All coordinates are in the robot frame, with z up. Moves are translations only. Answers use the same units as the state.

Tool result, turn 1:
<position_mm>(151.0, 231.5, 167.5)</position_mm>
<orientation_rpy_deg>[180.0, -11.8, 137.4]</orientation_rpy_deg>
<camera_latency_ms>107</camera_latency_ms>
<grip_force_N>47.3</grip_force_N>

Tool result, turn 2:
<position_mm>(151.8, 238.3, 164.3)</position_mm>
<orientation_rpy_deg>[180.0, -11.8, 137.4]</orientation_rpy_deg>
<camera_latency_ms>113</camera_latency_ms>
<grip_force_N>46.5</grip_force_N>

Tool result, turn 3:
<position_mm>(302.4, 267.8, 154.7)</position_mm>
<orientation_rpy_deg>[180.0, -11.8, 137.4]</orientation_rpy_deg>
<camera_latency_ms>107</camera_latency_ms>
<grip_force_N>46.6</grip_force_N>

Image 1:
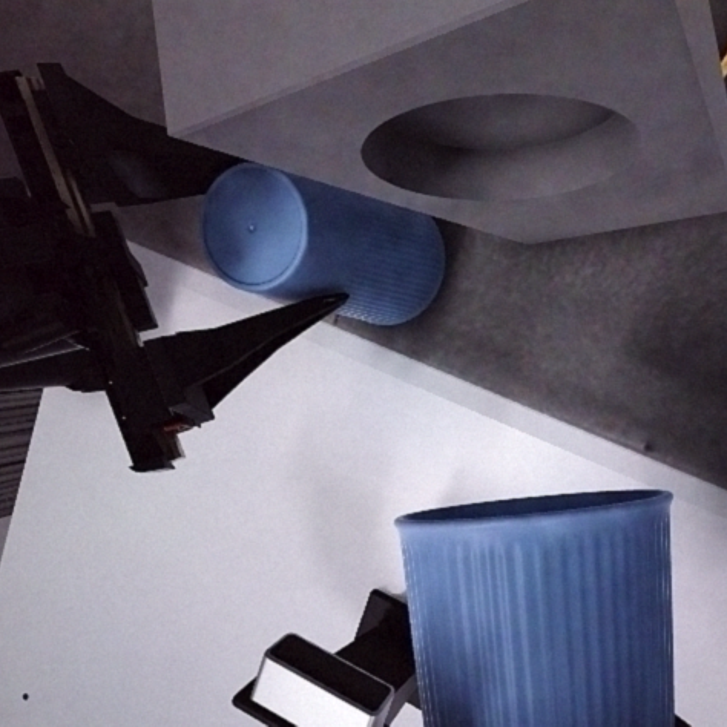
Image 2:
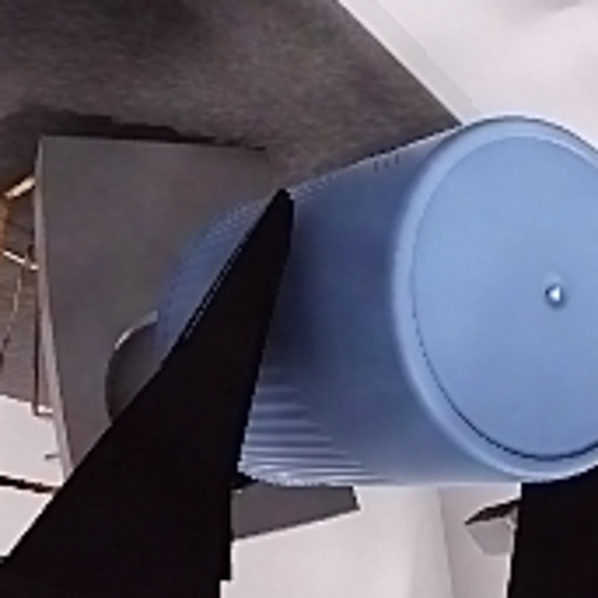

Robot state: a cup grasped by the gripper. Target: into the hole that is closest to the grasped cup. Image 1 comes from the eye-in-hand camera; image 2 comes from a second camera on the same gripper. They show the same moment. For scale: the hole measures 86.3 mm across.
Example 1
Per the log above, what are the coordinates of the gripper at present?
(302.4, 267.8, 154.7)

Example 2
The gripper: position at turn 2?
(151.8, 238.3, 164.3)
